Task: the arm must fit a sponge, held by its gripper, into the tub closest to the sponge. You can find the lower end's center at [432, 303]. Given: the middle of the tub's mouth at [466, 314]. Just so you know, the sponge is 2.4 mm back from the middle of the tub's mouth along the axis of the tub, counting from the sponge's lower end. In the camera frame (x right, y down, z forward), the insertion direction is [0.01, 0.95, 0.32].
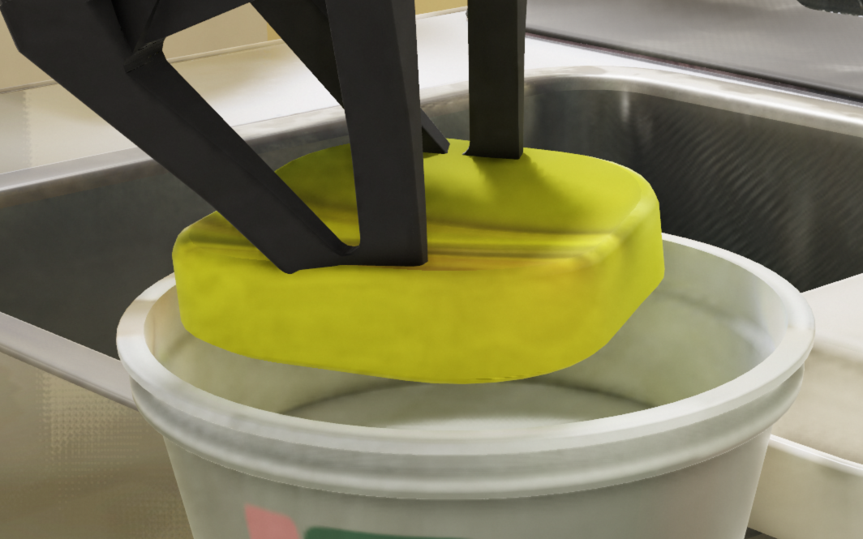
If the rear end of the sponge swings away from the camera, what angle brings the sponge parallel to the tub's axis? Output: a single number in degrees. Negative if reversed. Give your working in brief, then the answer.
If it were straight, the sponge would be seen about 72° from end-on
It's seen about 71° from end-on
Its rear end leans 72 - 71 = 1° towards the camera, so its lower end points away from the camera
Final answer: 1

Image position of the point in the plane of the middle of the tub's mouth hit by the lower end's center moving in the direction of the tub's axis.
[432, 315]

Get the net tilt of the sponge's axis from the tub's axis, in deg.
1
